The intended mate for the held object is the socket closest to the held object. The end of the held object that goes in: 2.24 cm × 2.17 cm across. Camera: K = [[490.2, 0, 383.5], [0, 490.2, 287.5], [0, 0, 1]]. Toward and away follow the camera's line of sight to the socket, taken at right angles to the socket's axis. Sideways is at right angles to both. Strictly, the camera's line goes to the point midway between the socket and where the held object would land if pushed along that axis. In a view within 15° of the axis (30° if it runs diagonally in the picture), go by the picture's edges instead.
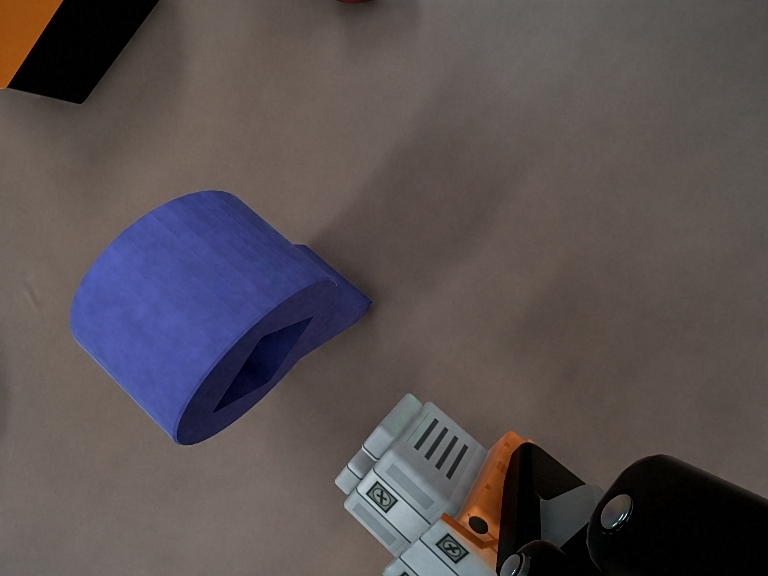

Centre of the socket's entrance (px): (265, 362)
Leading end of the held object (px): (371, 436)
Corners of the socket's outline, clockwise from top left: (261, 336), (314, 315), (269, 381), (211, 414)
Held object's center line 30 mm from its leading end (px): (474, 531)
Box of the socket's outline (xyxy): [211, 315, 314, 414]
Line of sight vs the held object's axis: 88°
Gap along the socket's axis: 29.5 mm
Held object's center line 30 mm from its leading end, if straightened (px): (474, 530)
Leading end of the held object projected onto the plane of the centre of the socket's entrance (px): (279, 352)
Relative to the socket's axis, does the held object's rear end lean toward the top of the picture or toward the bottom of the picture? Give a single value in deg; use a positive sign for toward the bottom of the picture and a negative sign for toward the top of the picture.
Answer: 0
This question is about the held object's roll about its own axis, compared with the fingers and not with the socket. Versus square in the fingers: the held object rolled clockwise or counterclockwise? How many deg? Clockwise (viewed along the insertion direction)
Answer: Counterclockwise, 12°
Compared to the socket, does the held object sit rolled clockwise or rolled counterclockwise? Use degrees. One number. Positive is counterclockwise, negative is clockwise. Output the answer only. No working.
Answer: 12
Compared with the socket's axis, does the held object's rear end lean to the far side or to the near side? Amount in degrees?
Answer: Near side, 1°
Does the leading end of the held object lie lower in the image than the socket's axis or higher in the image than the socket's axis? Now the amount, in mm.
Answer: Higher, 3.8 mm
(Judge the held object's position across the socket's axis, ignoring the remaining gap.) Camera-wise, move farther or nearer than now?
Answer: Nearer
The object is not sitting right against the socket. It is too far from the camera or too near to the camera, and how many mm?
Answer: Too far from the camera, by 3.0 mm.
